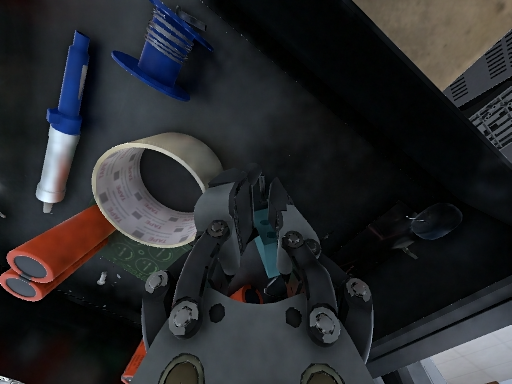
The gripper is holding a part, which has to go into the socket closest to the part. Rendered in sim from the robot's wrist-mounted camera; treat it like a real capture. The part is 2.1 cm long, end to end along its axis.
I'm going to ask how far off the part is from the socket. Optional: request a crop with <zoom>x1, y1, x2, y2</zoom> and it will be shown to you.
<zoom>230, 160, 330, 260</zoom>
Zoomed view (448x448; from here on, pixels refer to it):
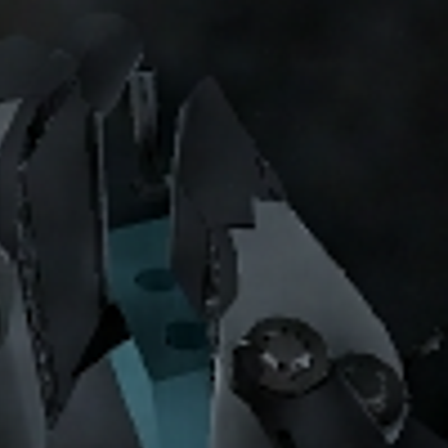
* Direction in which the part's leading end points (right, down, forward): [0.11, 0.93, 0.34]
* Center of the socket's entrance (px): (186, 335)
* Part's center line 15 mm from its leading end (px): (145, 105)
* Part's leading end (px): (154, 191)
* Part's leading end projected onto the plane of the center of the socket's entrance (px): (173, 334)
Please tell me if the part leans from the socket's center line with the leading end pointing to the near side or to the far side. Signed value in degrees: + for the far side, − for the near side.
-4.4
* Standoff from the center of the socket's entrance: 29 mm
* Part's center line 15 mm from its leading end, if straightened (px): (143, 108)
